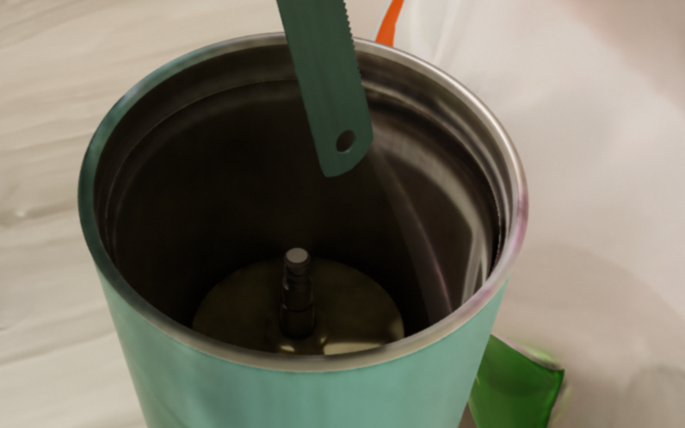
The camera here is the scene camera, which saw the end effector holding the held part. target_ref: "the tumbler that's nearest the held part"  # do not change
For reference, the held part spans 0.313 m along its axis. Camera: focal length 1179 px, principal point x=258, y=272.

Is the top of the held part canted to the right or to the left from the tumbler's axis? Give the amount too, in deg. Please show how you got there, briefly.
Leading end at x=348, y=169
30 mm back along its center line: x=320, y=55
If it were straight, that would be at x=358, y=56
The difference has a component of 38.2 px to the left
At about 5.48 px/mm, that's 38.2 / 5.48 = 7.0 mm
Its top leans asin(7.0 / 30) = 13° that way, so its leading end points to the right
Answer: Left, 13°

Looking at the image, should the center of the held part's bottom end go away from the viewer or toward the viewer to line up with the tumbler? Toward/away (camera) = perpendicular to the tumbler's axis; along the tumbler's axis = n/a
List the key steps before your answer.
Leading end at x=348, y=169, tumbler at x=302, y=177
Gap along the axis ≈ 4.9 mm
Pushed straight in, it lands at x=346, y=186
Its miss has a component of 5.7 px toward the viewer
Scale that way ≈ 3.59 px/mm
Offset = 5.7 / 3.59 = 1.6 mm
Answer: Away

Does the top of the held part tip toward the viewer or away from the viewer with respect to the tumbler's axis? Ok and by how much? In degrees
Away, 1°

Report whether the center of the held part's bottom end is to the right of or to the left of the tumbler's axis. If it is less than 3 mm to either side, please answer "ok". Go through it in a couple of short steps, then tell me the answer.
Leading end at x=348, y=169, tumbler at x=302, y=177
Gap along the axis ≈ 4.9 mm
Pushed straight in, it lands at x=346, y=186
Its miss has a component of 44.3 px to the right
Scale that way ≈ 4.86 px/mm
Offset = 44.3 / 4.86 = 9.1 mm
Answer: Right

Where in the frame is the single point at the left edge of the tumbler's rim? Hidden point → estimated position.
x=91, y=163

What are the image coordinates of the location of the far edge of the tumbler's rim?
x=314, y=36

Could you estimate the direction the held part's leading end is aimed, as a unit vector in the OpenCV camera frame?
[0.23, 0.64, 0.74]

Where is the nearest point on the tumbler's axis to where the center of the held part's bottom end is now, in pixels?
x=303, y=161
